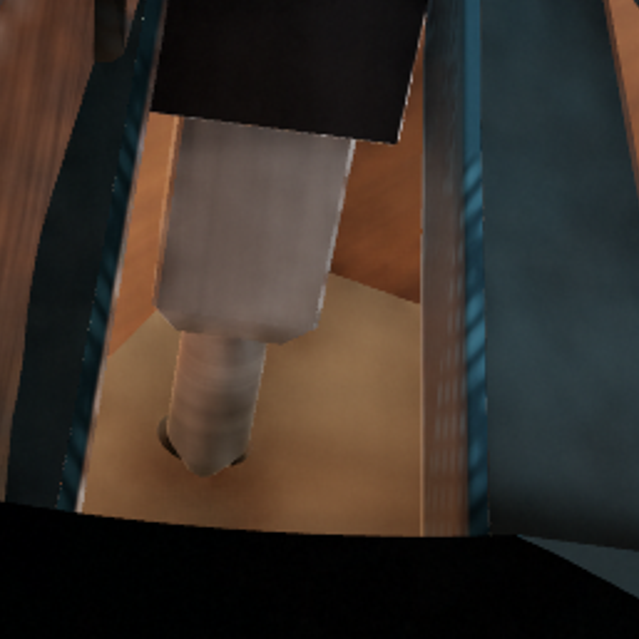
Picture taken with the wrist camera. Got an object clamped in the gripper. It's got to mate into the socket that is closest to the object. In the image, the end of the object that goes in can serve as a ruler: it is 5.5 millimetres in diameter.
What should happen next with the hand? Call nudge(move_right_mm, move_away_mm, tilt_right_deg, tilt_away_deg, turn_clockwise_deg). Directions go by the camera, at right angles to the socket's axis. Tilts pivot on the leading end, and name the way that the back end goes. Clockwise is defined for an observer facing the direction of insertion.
nudge(-0.2, 6.4, 1, 10, 0)
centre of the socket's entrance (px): (205, 437)
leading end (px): (202, 466)
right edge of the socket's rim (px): (253, 447)
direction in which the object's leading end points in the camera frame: [-0.11, 0.88, 0.47]
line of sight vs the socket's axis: 56°
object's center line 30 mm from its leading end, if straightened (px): (278, 53)
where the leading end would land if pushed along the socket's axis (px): (197, 492)
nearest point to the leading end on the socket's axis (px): (209, 411)
